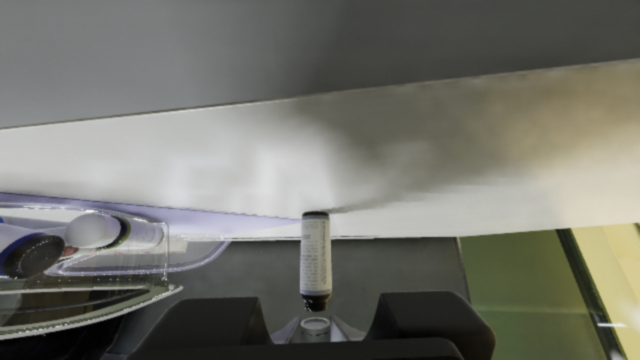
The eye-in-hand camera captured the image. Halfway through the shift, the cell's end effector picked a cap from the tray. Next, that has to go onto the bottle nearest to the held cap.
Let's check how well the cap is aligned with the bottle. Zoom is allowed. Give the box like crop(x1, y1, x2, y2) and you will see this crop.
crop(270, 260, 370, 360)
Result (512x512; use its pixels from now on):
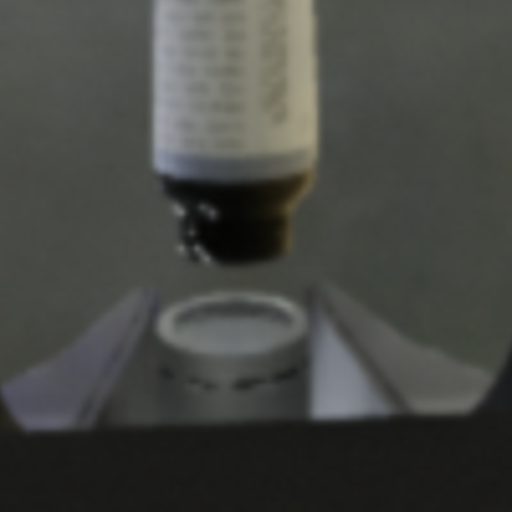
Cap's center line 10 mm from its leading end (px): (233, 410)
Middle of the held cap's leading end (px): (233, 321)
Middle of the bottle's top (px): (235, 246)

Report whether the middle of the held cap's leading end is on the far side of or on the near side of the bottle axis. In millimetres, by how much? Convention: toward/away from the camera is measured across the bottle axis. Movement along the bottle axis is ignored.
Unclear from this view: probably between 12 mm to the near side and 1 mm to the near side. I'd look again from closer, or from another side.
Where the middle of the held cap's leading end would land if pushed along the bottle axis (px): (232, 261)
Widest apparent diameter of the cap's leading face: 157 px
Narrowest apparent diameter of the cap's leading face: 61 px

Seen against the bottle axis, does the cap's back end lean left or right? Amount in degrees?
0 degrees

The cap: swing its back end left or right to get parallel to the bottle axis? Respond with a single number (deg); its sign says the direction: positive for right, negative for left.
0
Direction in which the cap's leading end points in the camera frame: [-0.01, -0.95, 0.31]
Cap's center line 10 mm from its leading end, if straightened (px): (233, 410)
